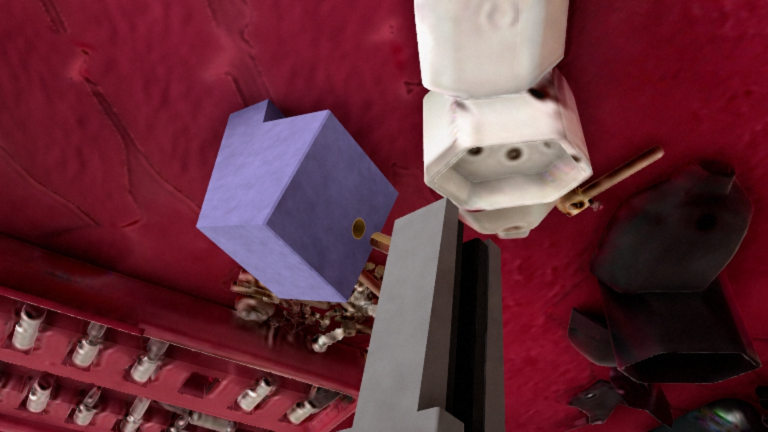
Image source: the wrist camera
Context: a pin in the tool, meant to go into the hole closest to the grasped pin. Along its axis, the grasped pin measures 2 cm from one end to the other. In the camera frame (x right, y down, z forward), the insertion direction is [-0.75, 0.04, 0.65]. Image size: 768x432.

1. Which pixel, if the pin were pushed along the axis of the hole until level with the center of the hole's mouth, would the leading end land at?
x=352, y=239
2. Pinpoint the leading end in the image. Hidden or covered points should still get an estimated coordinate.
x=374, y=238
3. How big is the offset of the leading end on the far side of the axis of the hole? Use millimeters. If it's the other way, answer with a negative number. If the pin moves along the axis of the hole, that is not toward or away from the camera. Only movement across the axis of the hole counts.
-2.3
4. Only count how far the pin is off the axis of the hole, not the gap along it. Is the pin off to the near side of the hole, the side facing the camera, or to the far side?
near
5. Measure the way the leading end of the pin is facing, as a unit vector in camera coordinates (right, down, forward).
[-0.57, -0.24, 0.79]
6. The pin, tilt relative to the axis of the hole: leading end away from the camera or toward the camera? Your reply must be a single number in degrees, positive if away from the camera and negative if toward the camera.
+13
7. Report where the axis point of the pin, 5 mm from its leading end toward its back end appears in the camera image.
x=386, y=244
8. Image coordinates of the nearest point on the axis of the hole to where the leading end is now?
x=380, y=227
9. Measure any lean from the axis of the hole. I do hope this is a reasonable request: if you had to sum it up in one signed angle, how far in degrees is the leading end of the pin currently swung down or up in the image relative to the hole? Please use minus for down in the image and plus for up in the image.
+16°
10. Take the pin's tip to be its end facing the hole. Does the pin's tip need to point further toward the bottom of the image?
Yes
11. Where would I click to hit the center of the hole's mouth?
x=358, y=228
